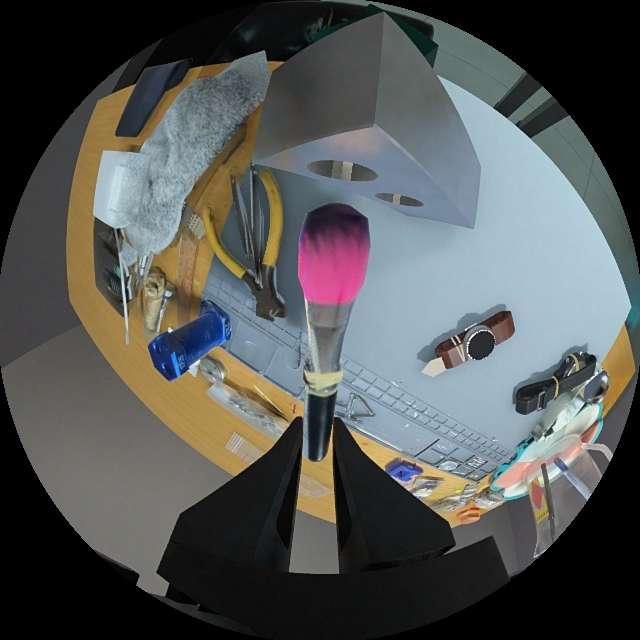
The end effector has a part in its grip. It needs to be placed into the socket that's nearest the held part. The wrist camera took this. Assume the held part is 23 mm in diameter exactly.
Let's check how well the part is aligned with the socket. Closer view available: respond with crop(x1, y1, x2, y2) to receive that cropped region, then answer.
crop(170, 60, 510, 400)
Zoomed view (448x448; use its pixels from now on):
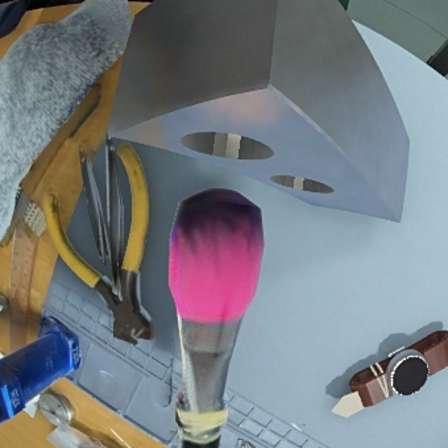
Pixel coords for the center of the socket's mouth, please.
[227, 147]
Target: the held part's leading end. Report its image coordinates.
[221, 190]
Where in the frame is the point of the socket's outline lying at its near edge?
[229, 133]
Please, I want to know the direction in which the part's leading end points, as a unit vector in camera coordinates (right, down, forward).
[0.07, -0.92, -0.37]
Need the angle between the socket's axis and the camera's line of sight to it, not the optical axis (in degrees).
74
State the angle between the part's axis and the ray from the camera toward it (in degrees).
82
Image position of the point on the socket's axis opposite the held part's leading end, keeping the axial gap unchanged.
[220, 192]
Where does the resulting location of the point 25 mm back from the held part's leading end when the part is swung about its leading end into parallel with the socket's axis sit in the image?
[206, 288]
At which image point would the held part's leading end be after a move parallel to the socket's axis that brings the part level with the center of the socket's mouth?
[228, 142]
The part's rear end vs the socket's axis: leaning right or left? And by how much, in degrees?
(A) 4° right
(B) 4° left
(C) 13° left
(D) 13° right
A
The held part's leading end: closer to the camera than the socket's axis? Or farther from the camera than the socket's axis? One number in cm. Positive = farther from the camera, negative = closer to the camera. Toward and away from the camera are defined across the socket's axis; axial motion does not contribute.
-0.46
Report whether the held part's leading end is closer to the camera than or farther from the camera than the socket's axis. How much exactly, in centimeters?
0.46 cm closer
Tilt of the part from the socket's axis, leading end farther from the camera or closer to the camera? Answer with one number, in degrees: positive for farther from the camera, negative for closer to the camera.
1
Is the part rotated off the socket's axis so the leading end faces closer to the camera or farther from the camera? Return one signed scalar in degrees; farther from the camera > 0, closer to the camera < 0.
1
